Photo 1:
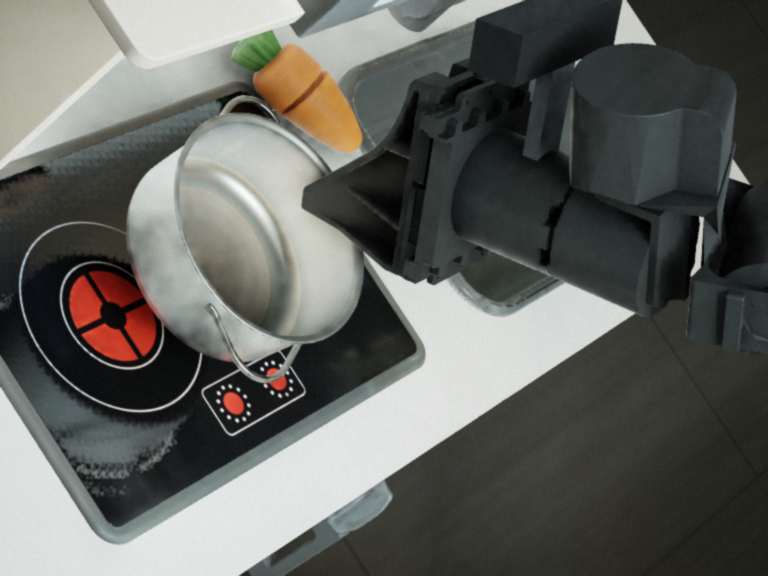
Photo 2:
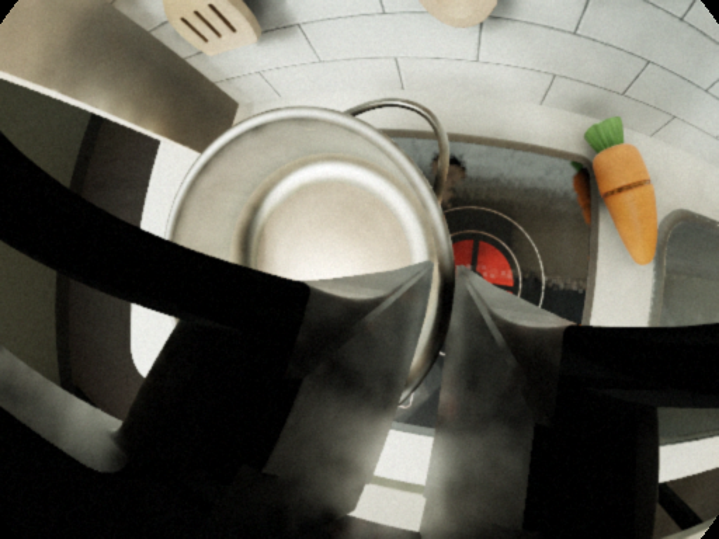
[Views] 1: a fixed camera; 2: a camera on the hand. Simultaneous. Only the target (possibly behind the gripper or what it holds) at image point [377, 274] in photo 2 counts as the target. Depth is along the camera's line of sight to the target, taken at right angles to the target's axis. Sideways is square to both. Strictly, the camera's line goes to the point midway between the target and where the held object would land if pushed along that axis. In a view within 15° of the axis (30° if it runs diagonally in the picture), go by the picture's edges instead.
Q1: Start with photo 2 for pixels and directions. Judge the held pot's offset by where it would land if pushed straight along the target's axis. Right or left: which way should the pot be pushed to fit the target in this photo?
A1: It should be pushed to the right.

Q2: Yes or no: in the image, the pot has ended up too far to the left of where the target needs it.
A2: Yes

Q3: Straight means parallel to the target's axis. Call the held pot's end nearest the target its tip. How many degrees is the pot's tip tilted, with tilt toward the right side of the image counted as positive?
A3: 2°

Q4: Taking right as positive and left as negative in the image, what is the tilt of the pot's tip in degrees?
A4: 2°

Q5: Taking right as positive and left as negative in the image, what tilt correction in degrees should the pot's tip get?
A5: -2°

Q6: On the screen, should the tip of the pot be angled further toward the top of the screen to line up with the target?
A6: No

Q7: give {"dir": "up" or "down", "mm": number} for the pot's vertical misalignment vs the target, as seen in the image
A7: {"dir": "up", "mm": 3}
